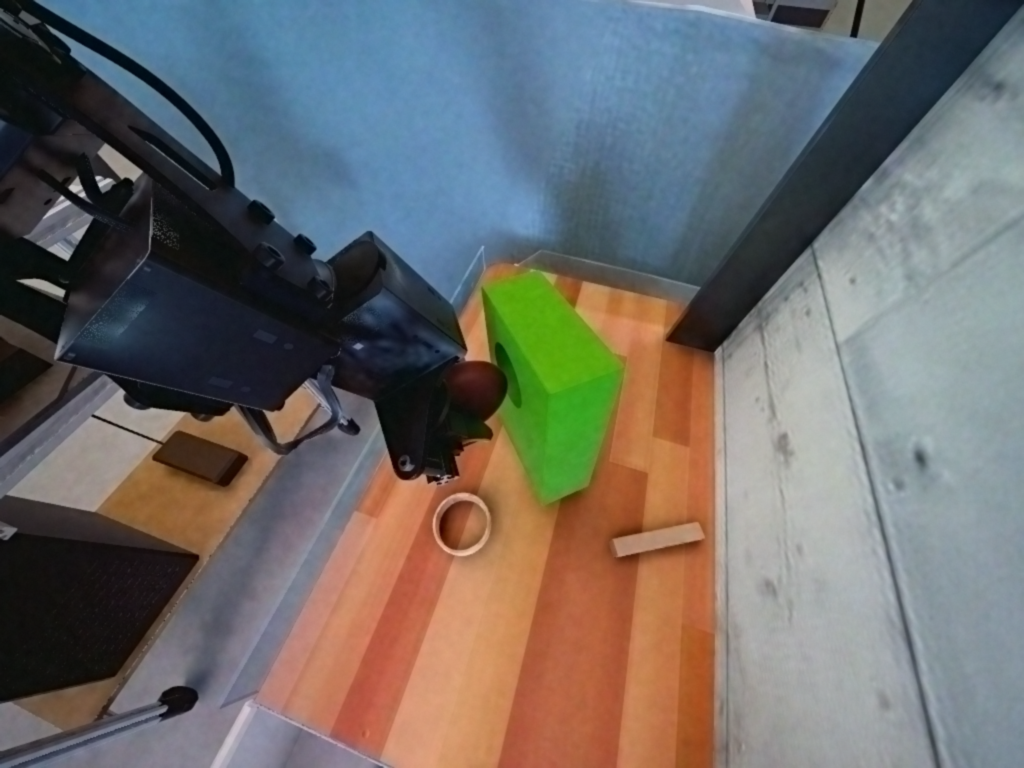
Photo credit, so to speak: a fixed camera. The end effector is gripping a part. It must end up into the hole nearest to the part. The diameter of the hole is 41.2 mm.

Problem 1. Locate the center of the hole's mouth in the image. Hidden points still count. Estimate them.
x=507, y=375
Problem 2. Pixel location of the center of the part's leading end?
x=505, y=374
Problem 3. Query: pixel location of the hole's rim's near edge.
x=515, y=373
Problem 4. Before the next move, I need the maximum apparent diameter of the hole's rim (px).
70 px
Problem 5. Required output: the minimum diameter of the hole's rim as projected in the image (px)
15 px
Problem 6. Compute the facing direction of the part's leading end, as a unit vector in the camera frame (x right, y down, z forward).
[0.89, -0.46, -0.07]
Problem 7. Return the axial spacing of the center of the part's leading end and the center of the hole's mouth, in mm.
3 mm
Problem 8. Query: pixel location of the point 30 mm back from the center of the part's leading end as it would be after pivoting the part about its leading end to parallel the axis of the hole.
x=454, y=391
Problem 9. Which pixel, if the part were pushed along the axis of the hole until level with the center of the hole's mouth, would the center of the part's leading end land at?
x=510, y=372
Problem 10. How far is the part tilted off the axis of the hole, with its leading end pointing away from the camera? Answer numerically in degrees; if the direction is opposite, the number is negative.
-16
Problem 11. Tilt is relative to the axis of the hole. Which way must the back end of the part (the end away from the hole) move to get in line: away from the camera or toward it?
Toward it
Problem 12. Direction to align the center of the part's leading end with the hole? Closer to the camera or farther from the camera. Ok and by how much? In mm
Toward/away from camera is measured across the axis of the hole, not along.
Unclear from this view: somewhere between 5 mm farther and 17 mm farther. I'd look again from closer, or from another side.
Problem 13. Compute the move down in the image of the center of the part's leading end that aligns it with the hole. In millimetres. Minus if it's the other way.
1
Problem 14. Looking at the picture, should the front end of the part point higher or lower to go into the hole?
lower
